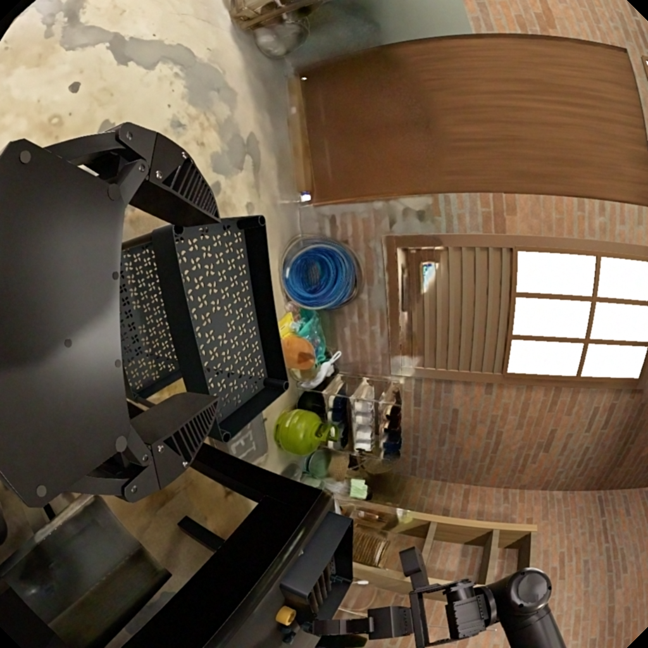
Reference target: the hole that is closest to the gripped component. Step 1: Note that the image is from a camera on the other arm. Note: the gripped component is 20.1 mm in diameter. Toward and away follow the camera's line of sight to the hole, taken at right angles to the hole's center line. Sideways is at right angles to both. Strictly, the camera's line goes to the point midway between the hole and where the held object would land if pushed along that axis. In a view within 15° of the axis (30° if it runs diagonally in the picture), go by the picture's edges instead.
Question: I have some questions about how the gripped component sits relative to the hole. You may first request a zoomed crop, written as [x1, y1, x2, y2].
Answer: [250, 548, 350, 648]
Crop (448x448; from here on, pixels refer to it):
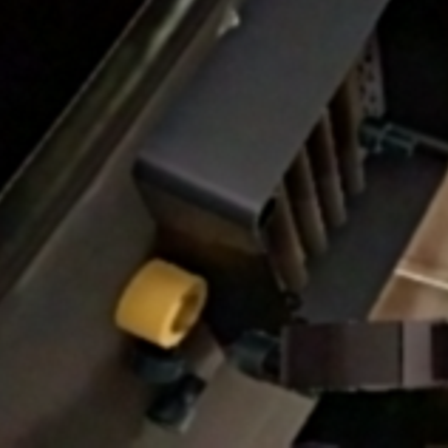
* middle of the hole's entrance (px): (184, 313)
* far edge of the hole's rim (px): (191, 317)
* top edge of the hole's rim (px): (196, 293)
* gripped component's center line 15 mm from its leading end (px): (275, 363)
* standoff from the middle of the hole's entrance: 30 mm
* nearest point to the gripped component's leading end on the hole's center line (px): (252, 343)
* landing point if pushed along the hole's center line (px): (174, 319)

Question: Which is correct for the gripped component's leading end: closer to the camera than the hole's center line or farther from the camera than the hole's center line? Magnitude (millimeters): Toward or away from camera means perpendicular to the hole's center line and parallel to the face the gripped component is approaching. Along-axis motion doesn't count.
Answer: Unclear from this view: probably between 21 mm closer and 4 mm closer. A closer look or another angle would help.

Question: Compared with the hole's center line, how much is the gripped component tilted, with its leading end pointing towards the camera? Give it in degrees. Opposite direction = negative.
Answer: -12

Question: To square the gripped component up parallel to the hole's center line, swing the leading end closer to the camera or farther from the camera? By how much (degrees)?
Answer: closer, 12°
